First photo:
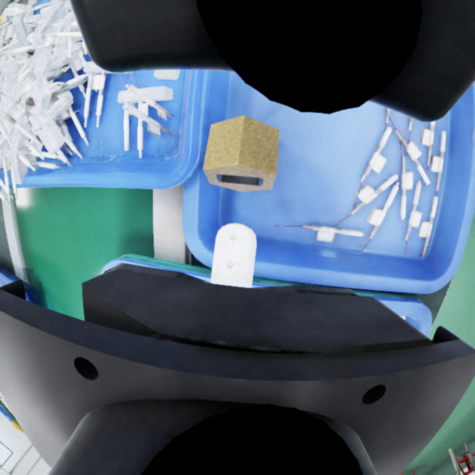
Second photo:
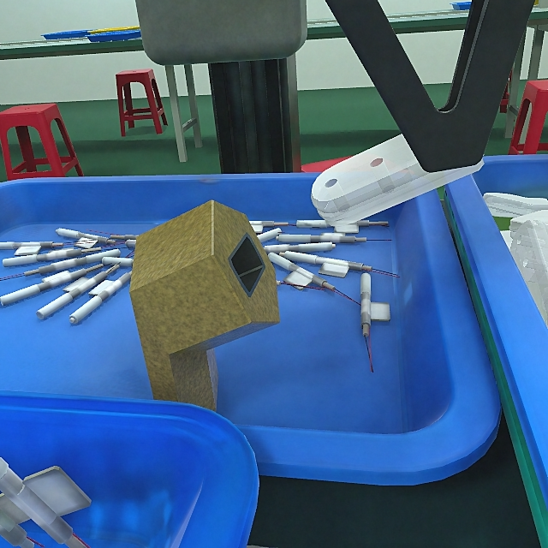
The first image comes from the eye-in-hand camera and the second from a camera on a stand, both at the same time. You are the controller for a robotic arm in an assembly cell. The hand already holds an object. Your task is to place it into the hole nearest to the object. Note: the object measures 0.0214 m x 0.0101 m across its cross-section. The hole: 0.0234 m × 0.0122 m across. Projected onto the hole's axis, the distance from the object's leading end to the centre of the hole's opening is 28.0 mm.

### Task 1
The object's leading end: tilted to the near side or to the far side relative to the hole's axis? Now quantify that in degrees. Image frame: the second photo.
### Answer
0 degrees
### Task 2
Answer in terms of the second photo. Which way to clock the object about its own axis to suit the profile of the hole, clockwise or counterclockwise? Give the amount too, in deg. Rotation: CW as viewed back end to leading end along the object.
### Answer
Clockwise, 18 degrees
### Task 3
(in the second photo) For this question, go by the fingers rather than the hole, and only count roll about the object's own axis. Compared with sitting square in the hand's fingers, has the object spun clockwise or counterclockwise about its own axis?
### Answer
Counterclockwise
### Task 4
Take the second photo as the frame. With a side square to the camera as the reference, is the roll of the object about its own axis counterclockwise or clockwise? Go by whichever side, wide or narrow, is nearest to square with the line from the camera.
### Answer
Counterclockwise
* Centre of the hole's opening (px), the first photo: [239, 180]
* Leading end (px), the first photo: [238, 224]
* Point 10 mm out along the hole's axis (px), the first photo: [237, 196]
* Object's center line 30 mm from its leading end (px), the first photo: [231, 280]
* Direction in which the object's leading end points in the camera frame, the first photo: [0.11, -0.99, 0.10]
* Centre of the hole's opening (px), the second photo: [248, 263]
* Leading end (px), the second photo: [315, 205]
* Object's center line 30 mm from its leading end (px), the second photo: [408, 164]
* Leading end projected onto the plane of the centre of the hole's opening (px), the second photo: [238, 240]
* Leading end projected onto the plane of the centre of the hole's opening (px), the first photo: [243, 175]
